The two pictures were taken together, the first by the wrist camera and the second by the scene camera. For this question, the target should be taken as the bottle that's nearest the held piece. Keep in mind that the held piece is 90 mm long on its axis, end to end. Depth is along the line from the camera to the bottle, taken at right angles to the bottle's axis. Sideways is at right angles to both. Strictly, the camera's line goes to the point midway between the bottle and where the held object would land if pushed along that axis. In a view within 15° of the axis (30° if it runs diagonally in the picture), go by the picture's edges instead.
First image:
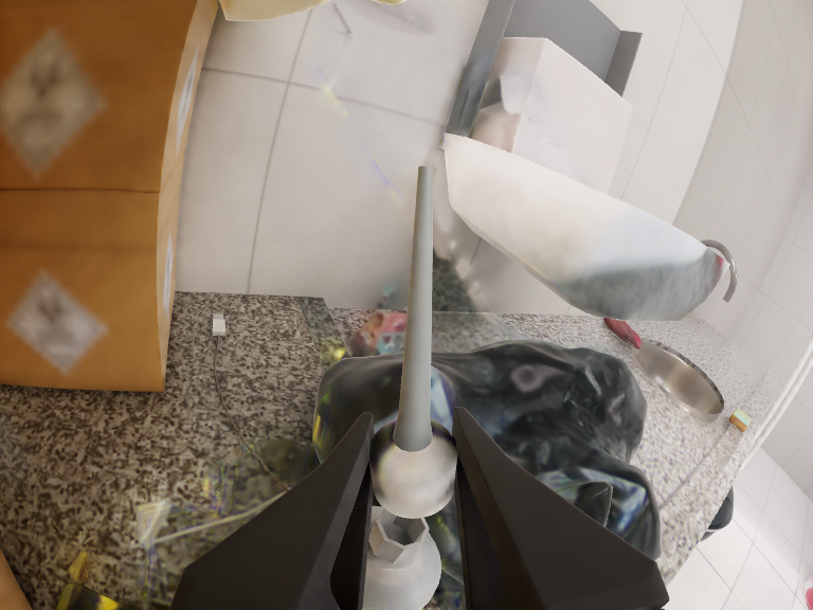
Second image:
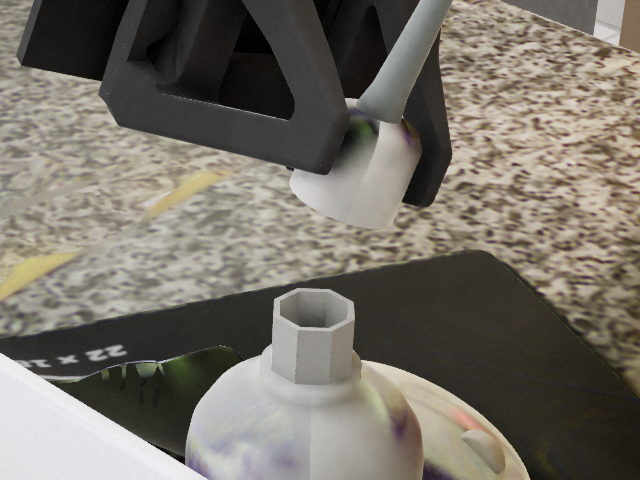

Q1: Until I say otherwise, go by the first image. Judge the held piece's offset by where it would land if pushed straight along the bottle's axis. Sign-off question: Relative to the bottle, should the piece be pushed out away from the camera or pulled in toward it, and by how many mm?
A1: Out away from the camera, 3 mm
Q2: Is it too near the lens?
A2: Yes
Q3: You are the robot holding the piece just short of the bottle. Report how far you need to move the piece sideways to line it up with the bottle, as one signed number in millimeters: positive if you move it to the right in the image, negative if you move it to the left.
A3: +5 mm
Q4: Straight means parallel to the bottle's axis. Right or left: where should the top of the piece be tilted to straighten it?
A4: right
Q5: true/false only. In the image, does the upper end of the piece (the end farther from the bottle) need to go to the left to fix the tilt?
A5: false
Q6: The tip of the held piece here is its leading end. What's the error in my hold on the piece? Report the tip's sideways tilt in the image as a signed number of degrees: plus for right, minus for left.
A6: 17°
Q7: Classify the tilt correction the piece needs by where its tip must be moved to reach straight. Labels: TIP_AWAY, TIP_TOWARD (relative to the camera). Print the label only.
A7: TIP_TOWARD
